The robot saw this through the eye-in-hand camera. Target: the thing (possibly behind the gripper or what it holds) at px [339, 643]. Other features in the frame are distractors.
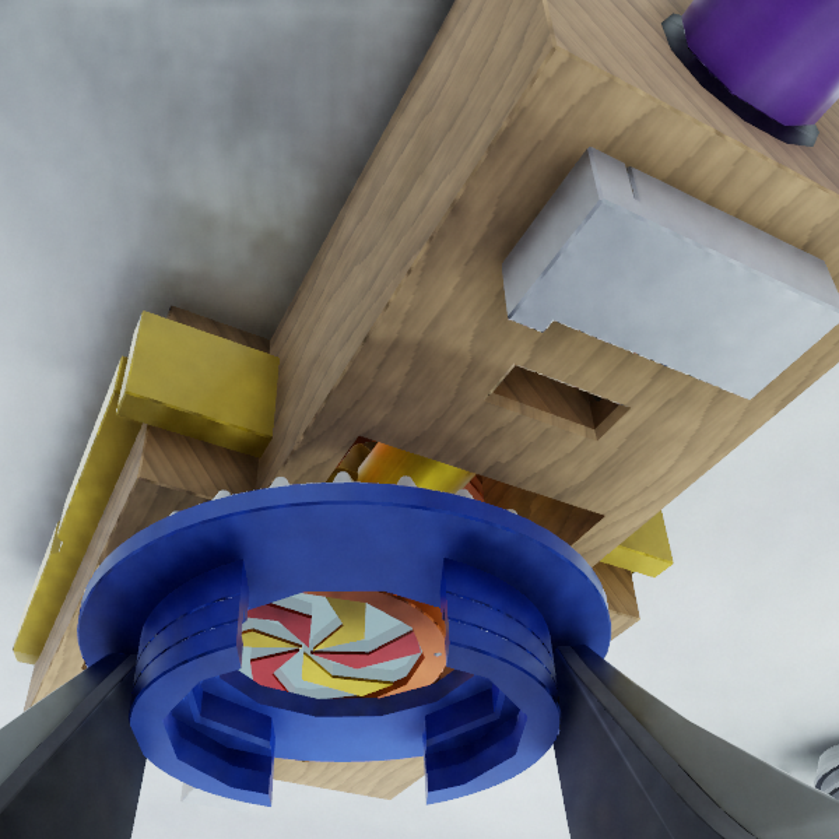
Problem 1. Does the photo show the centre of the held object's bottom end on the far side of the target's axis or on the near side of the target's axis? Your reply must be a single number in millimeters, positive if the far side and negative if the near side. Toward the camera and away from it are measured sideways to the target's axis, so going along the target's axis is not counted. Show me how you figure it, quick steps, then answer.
Leading end at [347, 613], target at [339, 643]
Gap along the axis ≈ 9.5 mm
Pushed straight in, it lands at [348, 563]
Its miss has a component of 80.1 px to the near side
Scale that way ≈ 2.98 px/mm
Offset = 80.1 / 2.98 = 26.9 mm
So: -26.9
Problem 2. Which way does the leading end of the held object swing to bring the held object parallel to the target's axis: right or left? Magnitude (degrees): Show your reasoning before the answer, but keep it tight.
Leading end at [347, 613]
20 mm back along its center line: [346, 732]
If it were straight, that would be at [344, 731]
The difference has a component of 2.1 px right
At about 6.86 px/mm, that's 2.1 / 6.86 = 0.3 mm
Its back end leans asin(0.3 / 20) = 1° that way, so its leading end points left
So: 1° right
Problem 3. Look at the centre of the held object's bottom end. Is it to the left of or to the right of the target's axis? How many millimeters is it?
1.2 mm right
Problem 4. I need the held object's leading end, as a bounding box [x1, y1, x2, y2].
[111, 469, 577, 711]
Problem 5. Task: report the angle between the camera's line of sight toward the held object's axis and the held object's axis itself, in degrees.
59
